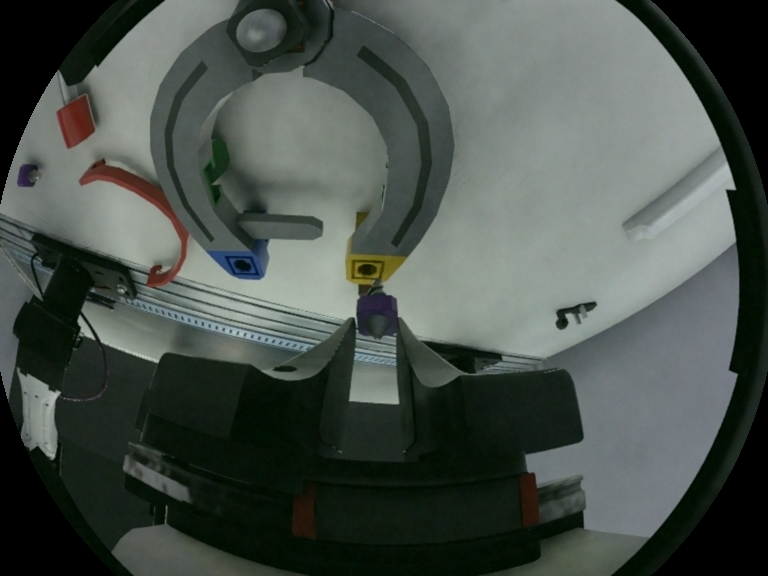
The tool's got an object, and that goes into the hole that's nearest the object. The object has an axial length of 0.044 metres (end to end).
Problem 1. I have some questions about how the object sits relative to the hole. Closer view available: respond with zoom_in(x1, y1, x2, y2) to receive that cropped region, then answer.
zoom_in(330, 230, 430, 330)
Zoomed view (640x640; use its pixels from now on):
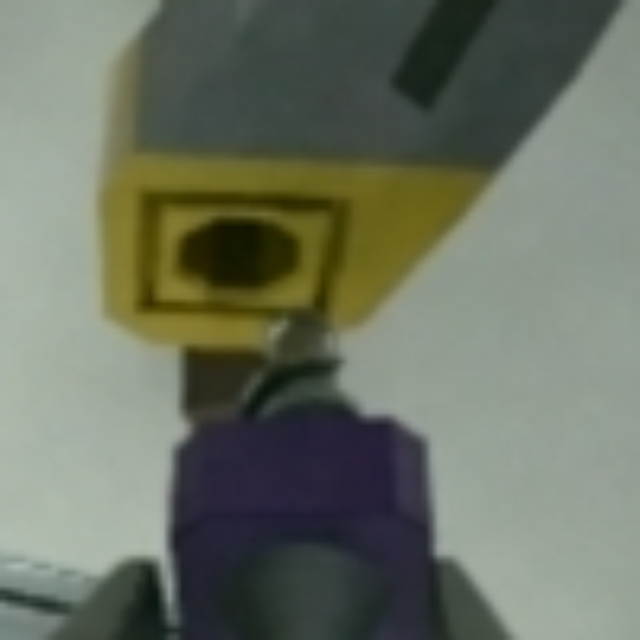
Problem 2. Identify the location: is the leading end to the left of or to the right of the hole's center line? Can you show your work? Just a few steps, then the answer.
Leading end at (299, 323), hole at (240, 260)
Gap along the axis ≈ 8.1 mm
Pushed straight in, it lands at (298, 255)
Its miss has a component of 58.2 px to the right
Scale that way ≈ 10.26 px/mm
Offset = 58.2 / 10.26 = 5.7 mm
Answer: right
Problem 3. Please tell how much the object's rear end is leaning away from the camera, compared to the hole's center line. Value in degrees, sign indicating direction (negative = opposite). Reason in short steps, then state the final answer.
If it were straight, the object would be seen about 56° from end-on
It's seen about 41° from end-on
Its rear end leans 56 - 41 = 15° nearer to the camera, so its leading end points further from the camera
Answer: -15
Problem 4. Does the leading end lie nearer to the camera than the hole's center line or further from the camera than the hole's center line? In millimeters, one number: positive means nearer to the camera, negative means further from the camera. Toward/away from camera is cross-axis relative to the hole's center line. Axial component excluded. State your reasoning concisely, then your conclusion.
Leading end at (299, 323), hole at (240, 260)
Gap along the axis ≈ 8.1 mm
Pushed straight in, it lands at (298, 255)
Its miss has a component of 4.5 px nearer to the camera
Scale that way ≈ 6.12 px/mm
Offset = 4.5 / 6.12 = 0.7 mm
Answer: +0.7
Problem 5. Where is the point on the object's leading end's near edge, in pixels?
(299, 298)
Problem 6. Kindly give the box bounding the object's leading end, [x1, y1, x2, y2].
[266, 298, 332, 348]
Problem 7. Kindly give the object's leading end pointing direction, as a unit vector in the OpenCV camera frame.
[-0.03, -0.68, 0.73]
